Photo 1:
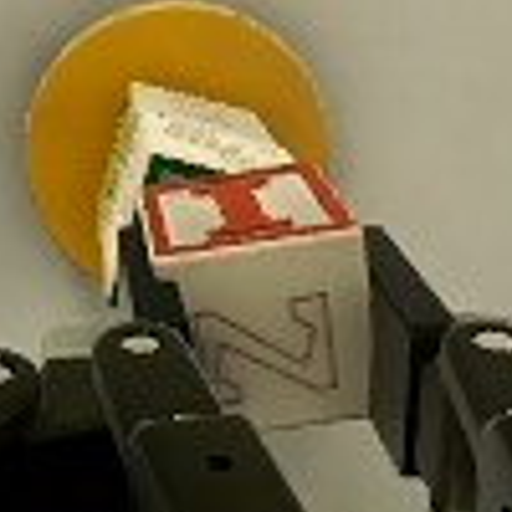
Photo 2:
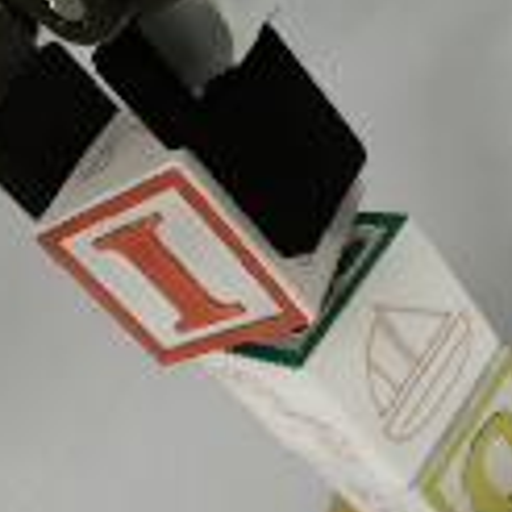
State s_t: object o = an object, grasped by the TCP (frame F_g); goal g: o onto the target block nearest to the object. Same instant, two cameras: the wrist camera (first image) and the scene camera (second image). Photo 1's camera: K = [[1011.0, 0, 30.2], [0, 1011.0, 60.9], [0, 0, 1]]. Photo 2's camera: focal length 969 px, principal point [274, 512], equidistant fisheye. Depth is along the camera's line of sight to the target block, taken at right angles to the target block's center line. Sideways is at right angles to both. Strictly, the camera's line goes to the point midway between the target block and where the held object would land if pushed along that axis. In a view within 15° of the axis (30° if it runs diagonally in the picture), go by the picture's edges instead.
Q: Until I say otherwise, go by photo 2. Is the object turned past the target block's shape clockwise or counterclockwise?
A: counterclockwise

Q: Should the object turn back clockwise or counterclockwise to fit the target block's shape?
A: clockwise

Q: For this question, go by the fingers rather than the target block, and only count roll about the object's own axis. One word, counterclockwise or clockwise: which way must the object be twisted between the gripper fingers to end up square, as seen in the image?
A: clockwise

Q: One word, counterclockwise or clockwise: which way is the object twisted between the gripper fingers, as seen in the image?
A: counterclockwise

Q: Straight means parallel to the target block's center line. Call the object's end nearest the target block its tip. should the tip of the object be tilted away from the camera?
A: yes

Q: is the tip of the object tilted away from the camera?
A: no

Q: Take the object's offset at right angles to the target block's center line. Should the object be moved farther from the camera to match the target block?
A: No

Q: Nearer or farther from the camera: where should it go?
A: nearer

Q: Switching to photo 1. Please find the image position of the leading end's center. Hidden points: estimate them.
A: [235, 254]

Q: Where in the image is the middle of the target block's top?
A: [209, 251]

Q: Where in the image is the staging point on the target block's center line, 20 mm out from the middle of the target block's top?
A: [223, 298]

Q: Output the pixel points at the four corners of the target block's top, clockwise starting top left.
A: [148, 148], [320, 193], [269, 351], [103, 307]

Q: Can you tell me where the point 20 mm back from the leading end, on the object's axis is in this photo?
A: [257, 307]

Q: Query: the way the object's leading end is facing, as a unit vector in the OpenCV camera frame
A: [0.03, -0.23, 0.97]

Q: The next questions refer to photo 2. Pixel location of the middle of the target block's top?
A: [291, 279]

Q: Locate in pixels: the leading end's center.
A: [266, 277]

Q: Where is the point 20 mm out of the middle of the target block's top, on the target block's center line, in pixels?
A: [210, 187]

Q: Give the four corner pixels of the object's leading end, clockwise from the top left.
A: [226, 239], [370, 186], [317, 326], [161, 371]

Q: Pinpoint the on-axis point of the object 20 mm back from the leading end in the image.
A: [184, 183]

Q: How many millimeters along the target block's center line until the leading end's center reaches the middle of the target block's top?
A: 1.3 mm

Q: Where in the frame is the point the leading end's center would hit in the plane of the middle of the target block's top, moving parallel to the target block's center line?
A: [271, 282]

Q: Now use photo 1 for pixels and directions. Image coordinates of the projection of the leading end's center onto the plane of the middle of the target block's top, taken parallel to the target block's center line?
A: [234, 251]
